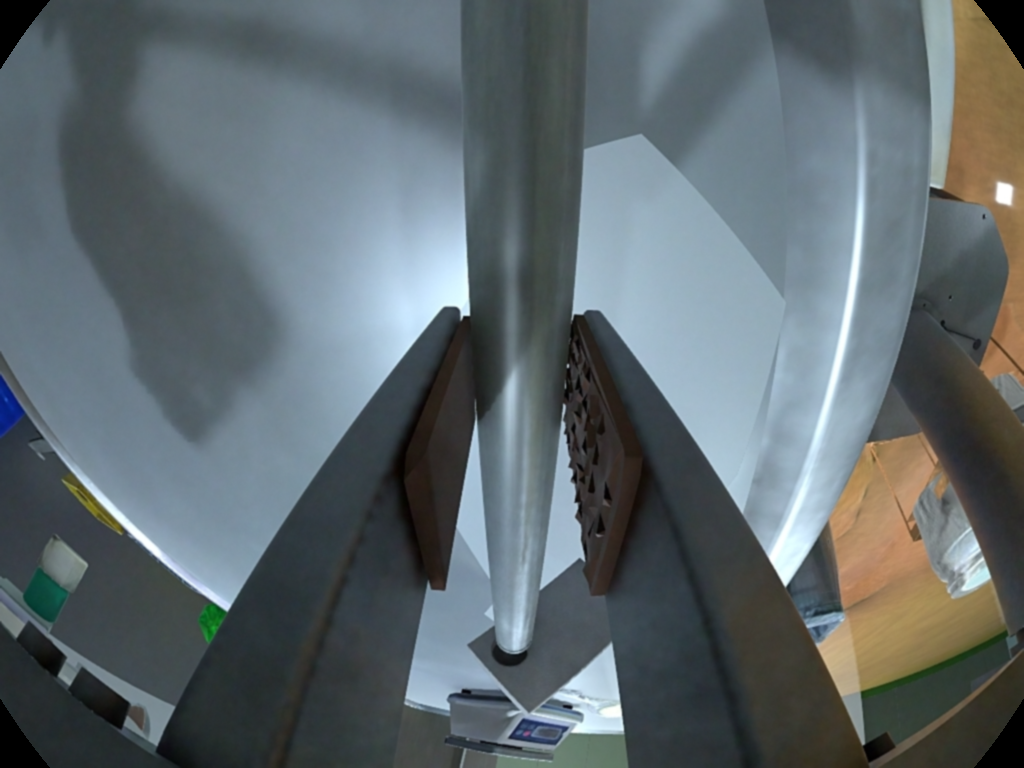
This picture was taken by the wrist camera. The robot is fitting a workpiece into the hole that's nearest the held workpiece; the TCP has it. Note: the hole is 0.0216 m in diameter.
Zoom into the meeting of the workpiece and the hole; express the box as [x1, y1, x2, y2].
[460, 570, 560, 670]
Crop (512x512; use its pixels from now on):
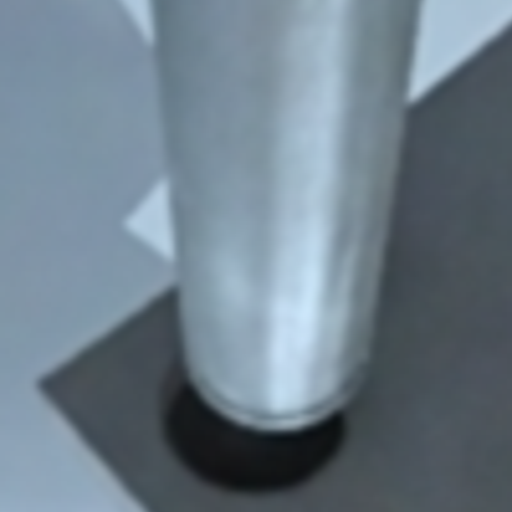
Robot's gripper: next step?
Move the workpiece 2 mm to the left and 2 mm toward the bottom of the picture. Then push it straight in.
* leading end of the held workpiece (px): (276, 348)
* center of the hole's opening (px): (254, 405)
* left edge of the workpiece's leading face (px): (184, 347)
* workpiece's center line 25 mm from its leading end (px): (278, 275)
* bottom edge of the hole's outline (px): (254, 494)
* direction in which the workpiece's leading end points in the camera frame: [0.00, 0.79, 0.61]
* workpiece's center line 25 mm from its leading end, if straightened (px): (279, 281)
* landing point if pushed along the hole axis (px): (274, 391)
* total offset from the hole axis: 3 mm
